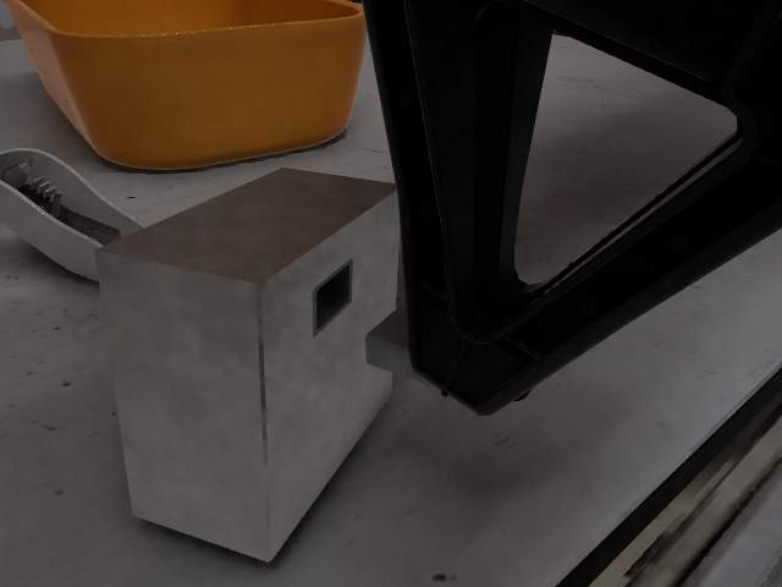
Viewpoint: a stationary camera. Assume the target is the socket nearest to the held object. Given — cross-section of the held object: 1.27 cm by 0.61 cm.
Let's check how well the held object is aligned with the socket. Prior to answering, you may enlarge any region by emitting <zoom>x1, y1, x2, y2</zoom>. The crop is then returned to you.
<zoom>220, 210, 440, 430</zoom>
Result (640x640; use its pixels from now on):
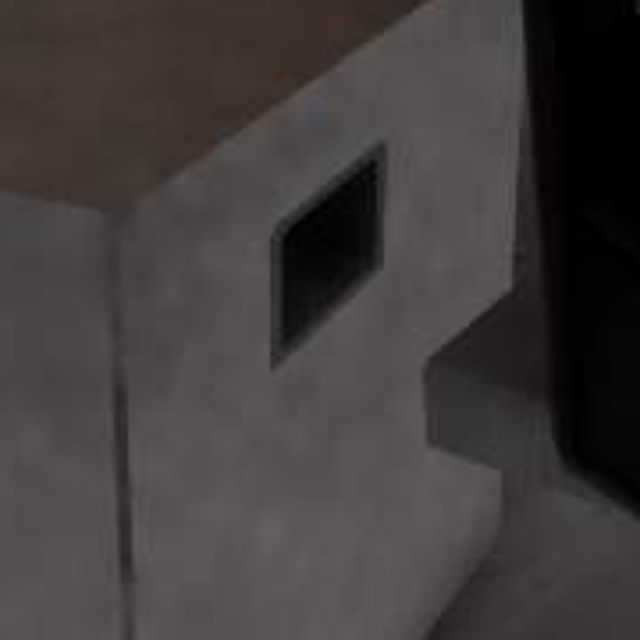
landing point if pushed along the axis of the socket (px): (276, 312)
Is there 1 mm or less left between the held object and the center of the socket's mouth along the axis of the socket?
no
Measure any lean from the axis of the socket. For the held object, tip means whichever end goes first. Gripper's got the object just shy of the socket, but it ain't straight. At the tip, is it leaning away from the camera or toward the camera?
Away
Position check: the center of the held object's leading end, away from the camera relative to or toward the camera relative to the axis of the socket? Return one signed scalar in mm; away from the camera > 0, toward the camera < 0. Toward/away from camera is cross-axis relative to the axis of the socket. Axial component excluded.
-6.8
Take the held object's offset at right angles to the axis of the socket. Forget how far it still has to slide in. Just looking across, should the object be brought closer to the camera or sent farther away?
farther away
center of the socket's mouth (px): (331, 249)
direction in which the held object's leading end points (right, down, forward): [-0.85, -0.24, 0.47]
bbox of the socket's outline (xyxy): [281, 155, 377, 350]
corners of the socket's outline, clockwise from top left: (281, 233), (377, 155), (375, 263), (281, 350)
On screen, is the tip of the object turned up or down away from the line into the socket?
up
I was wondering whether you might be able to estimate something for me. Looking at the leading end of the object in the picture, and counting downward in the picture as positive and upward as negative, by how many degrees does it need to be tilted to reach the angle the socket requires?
+4°
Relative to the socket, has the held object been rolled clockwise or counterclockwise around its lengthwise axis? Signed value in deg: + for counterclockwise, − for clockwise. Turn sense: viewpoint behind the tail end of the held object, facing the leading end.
+6
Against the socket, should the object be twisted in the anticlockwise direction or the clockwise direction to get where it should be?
clockwise
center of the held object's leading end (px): (479, 356)
